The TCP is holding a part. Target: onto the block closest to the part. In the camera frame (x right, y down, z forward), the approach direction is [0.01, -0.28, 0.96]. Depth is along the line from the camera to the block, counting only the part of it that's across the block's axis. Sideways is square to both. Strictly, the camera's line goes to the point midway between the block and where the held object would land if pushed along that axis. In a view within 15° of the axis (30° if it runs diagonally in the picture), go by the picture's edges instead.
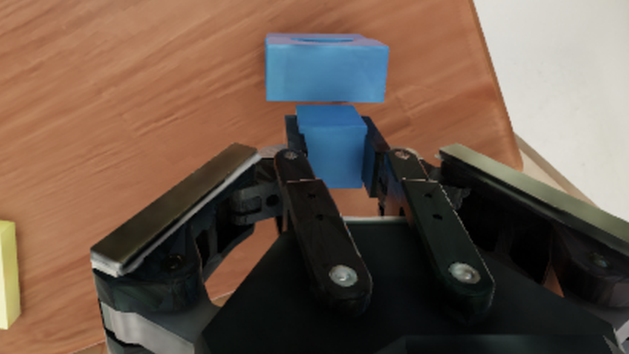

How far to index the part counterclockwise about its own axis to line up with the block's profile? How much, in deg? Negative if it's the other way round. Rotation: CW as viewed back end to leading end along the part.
-1
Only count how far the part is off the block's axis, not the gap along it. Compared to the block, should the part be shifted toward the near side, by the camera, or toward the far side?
Toward the near side, 26.5 mm.
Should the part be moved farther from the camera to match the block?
No
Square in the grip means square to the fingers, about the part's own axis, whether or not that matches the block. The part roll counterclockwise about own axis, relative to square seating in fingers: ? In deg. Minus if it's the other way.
1
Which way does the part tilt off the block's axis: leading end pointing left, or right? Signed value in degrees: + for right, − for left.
-1
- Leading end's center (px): (323,132)
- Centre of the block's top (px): (326,74)
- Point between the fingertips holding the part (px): (325,133)
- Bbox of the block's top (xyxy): [265, 43, 390, 103]
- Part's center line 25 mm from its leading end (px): (331,154)
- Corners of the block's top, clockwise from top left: (265,43), (390,46), (384,103), (265,101)
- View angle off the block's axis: 14 degrees
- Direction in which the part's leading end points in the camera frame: [-0.03, -0.31, 0.95]
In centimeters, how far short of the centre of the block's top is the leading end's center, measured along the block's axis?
Can't tell exactly from nearly end-on: about 0.00 to 1.60 cm. A side view would help.
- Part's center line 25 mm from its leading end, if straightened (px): (329,153)
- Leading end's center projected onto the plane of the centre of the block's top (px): (322,128)
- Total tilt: 3 degrees
